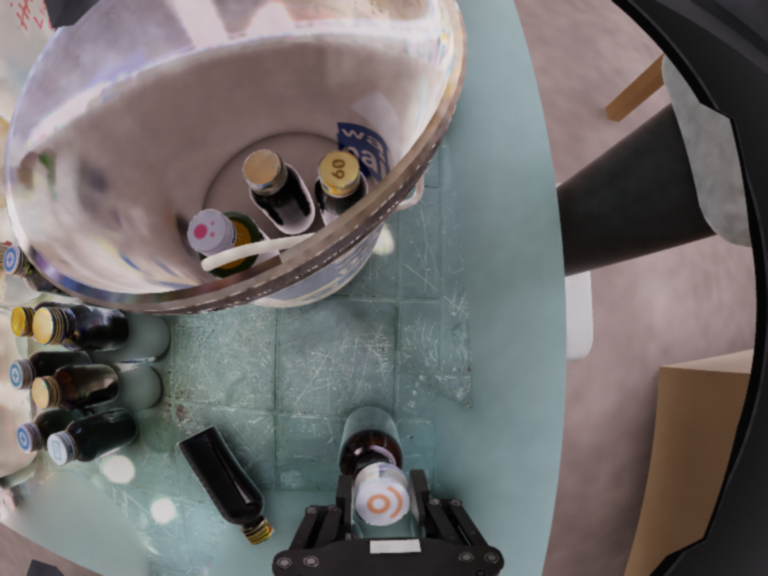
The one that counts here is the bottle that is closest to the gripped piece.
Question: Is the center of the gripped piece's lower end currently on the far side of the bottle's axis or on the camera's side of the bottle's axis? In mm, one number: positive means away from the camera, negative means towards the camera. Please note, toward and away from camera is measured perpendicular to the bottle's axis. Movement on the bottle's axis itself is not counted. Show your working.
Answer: Leading end at (380, 487), bottle at (375, 481)
Gap along the axis ≈ 12.6 mm
Pushed straight on, it lands at (379, 478)
Its miss has a component of 2.7 px towards the camera
Scale that way ≈ 1.46 px/mm
Offset = 2.7 / 1.46 = 1.8 mm
=> -1.8
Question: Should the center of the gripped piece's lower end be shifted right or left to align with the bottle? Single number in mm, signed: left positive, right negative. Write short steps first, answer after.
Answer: Leading end at (380, 487), bottle at (375, 481)
Gap along the axis ≈ 12.6 mm
Pushed straight on, it lands at (379, 478)
Its miss has a component of 4.5 px right
Scale that way ≈ 1.67 px/mm
Offset = 4.5 / 1.67 = 2.7 mm
=> 2.7
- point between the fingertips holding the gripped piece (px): (381, 484)
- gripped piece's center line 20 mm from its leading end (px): (382, 502)
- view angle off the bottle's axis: 24°
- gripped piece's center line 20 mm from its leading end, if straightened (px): (382, 502)
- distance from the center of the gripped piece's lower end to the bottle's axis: 3.3 mm
